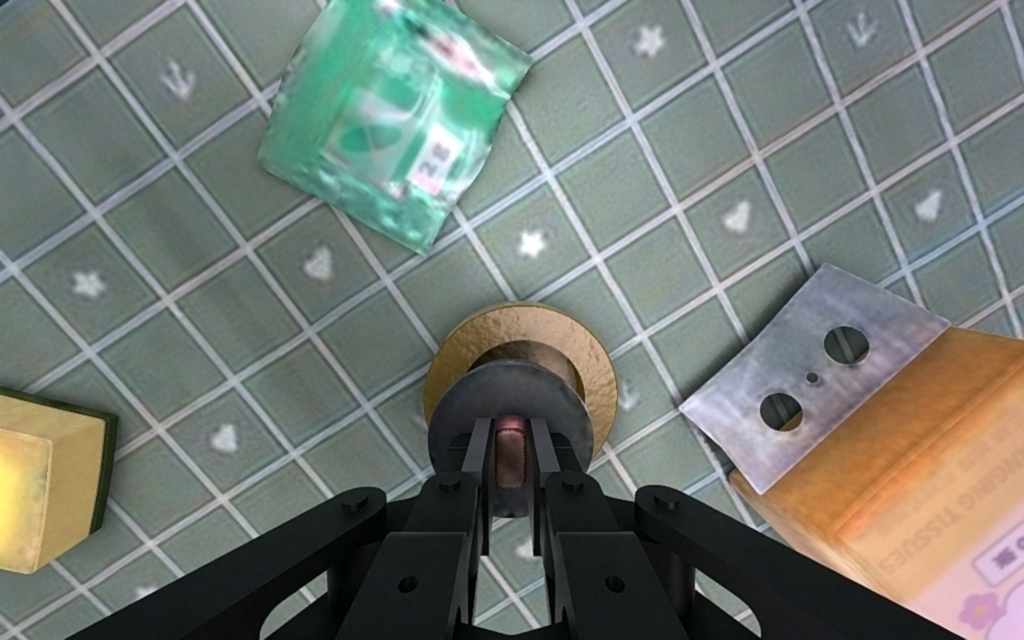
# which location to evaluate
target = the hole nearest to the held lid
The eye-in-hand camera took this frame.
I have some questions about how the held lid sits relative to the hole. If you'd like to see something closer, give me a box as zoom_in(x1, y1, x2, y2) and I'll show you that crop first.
zoom_in(390, 270, 640, 520)
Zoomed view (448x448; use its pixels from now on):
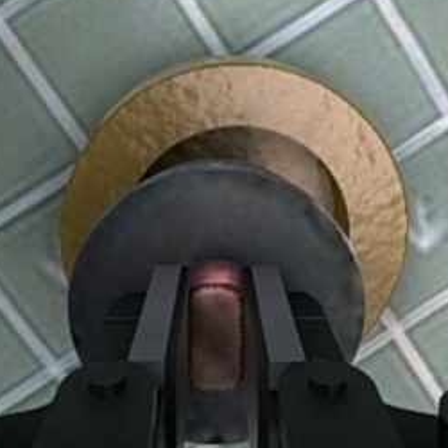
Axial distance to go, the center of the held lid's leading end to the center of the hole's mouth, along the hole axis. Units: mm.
23.8 mm
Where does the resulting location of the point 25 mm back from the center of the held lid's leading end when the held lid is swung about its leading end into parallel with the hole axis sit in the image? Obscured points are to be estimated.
(224, 333)
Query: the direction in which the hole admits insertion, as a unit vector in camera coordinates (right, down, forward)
[-0.06, -0.15, 0.99]
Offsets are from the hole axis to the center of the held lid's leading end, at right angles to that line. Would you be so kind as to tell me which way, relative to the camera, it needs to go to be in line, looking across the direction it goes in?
Away from the camera
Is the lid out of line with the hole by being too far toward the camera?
Yes
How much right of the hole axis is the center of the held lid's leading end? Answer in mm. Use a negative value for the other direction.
-6.7
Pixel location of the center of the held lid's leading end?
(216, 273)
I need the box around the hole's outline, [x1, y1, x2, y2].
[123, 125, 349, 342]
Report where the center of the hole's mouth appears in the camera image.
(237, 237)
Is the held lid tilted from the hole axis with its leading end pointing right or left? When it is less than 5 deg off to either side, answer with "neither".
neither
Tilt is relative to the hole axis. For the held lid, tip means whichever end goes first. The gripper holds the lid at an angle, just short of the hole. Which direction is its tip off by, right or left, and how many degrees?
Right, 4 degrees
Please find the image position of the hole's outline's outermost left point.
(124, 258)
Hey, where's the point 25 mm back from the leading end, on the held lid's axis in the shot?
(216, 334)
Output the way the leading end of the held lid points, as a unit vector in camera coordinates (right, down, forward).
[0.00, -0.16, 0.99]
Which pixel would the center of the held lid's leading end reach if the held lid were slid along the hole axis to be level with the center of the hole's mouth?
(211, 233)
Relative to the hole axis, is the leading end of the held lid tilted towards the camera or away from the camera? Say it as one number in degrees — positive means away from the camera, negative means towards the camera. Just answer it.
0
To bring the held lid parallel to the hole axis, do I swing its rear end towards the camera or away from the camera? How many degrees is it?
0 deg
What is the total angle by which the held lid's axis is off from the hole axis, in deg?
4 deg
